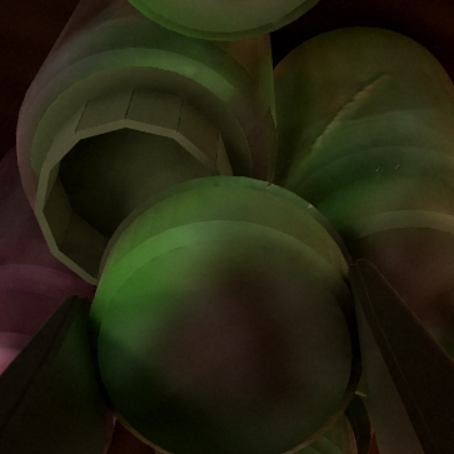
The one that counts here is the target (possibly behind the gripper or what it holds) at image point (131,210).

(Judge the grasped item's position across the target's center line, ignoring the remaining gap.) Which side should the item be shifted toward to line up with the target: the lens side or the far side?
the lens side
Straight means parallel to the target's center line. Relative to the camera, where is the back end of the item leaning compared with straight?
Toward the camera
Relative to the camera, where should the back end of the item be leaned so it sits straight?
Away from the camera
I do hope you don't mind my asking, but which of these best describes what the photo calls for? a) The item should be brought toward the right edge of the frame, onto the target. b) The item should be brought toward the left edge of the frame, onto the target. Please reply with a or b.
b
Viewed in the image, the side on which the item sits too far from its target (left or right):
Right
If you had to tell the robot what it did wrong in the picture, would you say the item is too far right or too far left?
I'd say it's too far right.
